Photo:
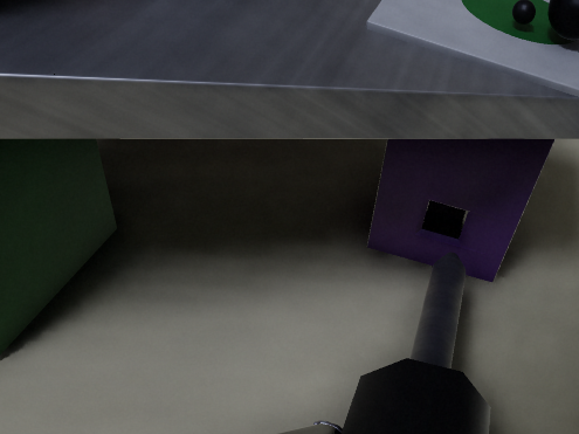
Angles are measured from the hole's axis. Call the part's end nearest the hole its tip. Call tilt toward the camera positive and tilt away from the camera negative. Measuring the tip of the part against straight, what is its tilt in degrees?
-10°
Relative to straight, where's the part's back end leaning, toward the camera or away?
It's leaning toward the camera.
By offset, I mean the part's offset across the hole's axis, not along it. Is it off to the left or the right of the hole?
right
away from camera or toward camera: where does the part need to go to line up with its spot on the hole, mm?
toward camera, 2 mm
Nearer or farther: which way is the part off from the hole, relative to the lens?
Farther
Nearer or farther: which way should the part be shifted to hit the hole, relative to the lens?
Nearer
